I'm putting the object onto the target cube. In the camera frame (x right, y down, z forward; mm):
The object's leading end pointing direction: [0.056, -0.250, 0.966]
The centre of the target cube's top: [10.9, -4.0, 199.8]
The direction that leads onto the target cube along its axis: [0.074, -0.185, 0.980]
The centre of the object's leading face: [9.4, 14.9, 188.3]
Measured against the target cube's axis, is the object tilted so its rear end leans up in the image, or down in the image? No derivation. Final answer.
down
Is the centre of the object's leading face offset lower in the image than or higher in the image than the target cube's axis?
lower
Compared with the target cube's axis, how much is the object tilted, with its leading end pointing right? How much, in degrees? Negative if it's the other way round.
-1
